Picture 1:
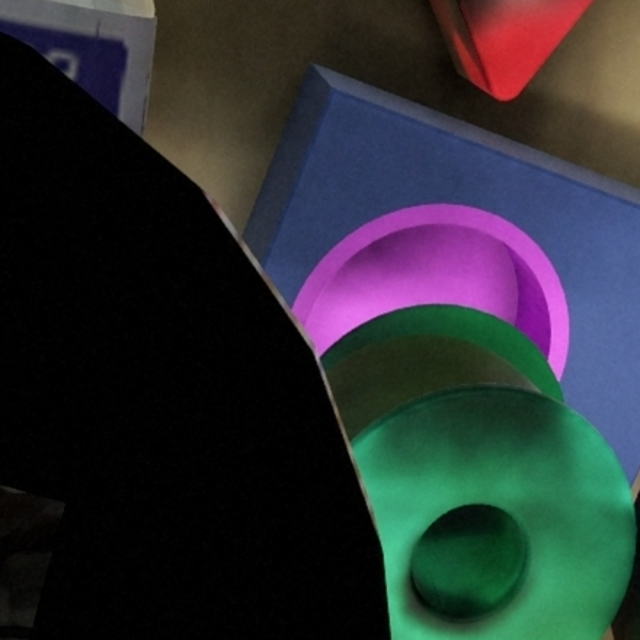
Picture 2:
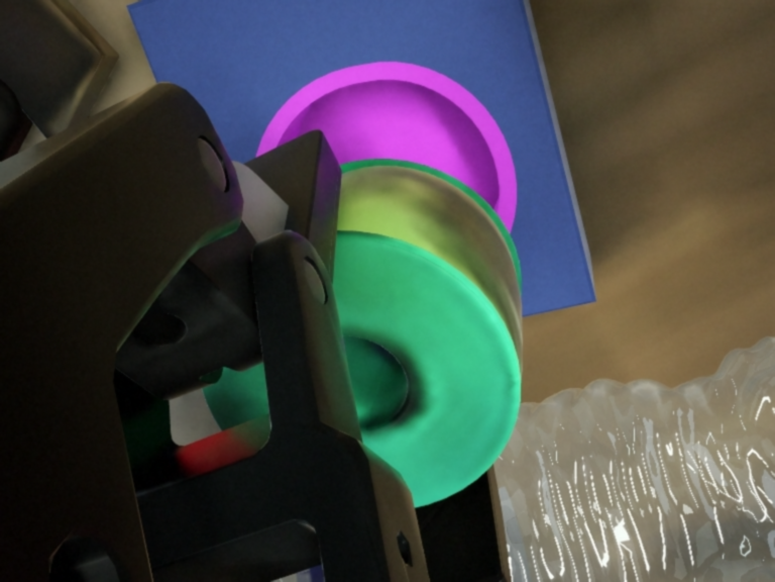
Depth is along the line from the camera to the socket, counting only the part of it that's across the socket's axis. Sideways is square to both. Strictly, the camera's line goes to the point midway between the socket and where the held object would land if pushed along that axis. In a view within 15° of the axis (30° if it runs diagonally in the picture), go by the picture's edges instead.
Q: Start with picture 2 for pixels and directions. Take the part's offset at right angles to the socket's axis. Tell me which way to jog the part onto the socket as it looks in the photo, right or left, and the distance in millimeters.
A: Left, 8.5 millimeters
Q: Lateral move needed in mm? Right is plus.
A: -8.5 mm
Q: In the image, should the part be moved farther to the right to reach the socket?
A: No
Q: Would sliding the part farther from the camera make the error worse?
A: Yes
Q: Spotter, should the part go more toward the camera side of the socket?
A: Yes
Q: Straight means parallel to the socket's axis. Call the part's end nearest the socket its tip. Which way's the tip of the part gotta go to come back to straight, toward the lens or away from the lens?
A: Away
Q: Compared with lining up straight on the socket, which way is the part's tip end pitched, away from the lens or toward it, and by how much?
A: Toward the lens, 2°
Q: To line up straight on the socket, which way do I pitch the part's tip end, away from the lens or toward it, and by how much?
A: Away from the lens, 2°
